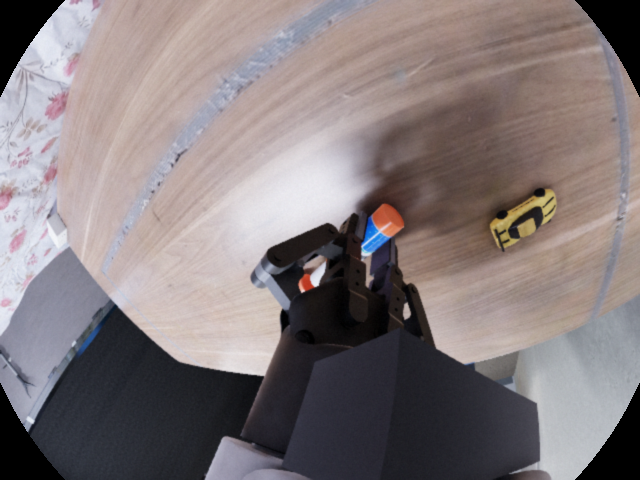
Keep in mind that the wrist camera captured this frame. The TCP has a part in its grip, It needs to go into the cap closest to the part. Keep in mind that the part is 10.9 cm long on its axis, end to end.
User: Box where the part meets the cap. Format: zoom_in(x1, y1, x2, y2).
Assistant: zoom_in(260, 240, 360, 340)
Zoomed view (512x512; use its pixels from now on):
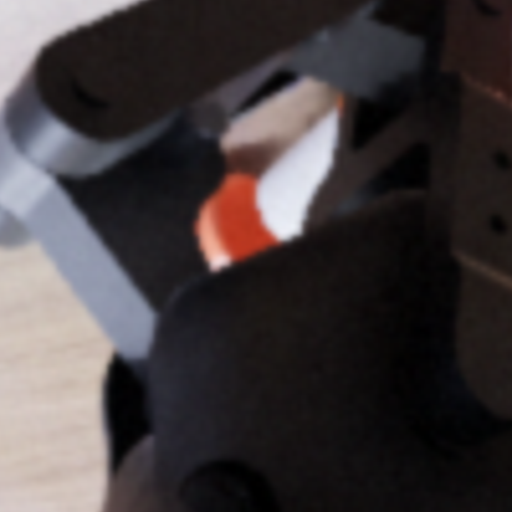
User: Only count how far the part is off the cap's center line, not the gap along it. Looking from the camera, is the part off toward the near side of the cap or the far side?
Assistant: Near side
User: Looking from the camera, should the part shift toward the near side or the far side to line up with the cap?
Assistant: Far side
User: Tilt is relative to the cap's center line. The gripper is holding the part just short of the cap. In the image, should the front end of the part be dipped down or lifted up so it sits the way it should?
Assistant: up
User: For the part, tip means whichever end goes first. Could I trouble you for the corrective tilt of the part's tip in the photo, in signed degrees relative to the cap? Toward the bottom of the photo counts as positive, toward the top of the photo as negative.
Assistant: -10°
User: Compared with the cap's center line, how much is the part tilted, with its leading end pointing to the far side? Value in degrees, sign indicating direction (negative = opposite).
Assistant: 9
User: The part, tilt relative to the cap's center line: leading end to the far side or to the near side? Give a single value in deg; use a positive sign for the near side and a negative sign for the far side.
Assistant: -9
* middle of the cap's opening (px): (255, 227)
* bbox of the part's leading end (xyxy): [256, 165, 342, 255]
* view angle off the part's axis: 44 deg
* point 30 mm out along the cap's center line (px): (359, 177)
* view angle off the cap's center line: 50 deg
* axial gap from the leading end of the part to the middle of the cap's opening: 15.3 mm
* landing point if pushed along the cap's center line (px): (248, 233)
